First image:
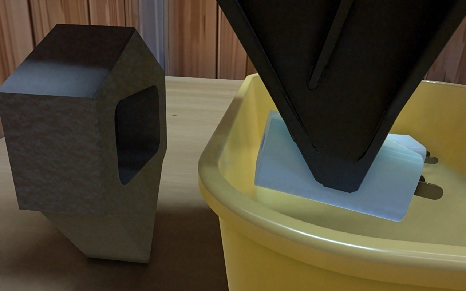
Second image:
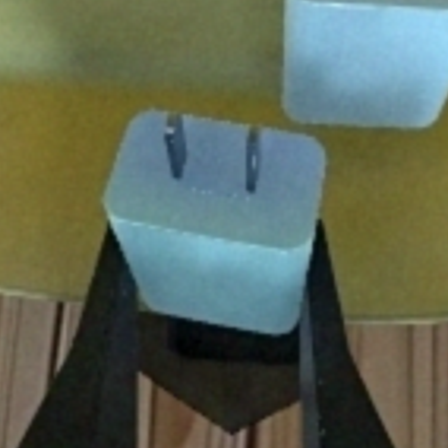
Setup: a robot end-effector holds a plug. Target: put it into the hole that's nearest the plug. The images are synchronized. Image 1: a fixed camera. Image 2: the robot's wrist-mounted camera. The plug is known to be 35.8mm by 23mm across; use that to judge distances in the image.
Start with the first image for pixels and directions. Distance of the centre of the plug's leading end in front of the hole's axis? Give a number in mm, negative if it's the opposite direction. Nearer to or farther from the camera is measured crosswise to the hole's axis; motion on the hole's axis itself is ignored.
-2

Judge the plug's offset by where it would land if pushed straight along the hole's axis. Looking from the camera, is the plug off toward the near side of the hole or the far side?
Far side

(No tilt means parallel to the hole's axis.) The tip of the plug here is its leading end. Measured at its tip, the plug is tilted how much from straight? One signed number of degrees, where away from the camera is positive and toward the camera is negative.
-2°

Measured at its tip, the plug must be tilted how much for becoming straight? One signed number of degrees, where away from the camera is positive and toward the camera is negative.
+2°

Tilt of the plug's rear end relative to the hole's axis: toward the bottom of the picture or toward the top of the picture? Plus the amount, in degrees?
Down, 10°

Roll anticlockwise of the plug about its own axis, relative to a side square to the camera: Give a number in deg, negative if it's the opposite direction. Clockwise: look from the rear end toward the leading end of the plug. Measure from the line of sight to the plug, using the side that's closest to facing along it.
11

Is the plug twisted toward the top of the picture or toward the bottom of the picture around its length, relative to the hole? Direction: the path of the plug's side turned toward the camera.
Up

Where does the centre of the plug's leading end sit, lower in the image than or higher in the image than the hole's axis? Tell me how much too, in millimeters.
Lower, 2 mm

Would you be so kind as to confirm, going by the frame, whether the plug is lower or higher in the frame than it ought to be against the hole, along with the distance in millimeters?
Lower, 2 mm

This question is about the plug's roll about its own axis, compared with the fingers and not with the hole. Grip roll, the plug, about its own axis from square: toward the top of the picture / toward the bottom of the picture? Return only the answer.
Up

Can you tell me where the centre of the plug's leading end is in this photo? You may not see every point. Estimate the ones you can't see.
(262, 143)

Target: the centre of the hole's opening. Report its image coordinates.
(141, 130)

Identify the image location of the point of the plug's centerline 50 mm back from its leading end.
(398, 177)

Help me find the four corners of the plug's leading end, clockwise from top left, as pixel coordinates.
(269, 108), (271, 119), (253, 189), (256, 160)

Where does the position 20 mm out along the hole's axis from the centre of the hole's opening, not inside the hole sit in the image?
(194, 134)

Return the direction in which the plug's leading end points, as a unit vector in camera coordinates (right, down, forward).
[-0.97, -0.24, 0.04]

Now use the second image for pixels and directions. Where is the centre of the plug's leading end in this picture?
(225, 278)

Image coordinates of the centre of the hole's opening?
(239, 313)

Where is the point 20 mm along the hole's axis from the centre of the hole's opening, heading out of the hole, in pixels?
(235, 303)

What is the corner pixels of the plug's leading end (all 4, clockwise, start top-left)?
(163, 220), (309, 246), (294, 338), (138, 308)

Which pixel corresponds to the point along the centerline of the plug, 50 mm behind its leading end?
(215, 169)

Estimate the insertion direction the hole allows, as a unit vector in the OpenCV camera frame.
[0.00, 0.47, 0.88]

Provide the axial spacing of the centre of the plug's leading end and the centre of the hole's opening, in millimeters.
45 mm

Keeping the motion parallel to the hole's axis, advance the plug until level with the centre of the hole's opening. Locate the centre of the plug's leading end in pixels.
(235, 306)

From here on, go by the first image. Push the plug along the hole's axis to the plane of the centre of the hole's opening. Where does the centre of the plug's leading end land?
(143, 135)
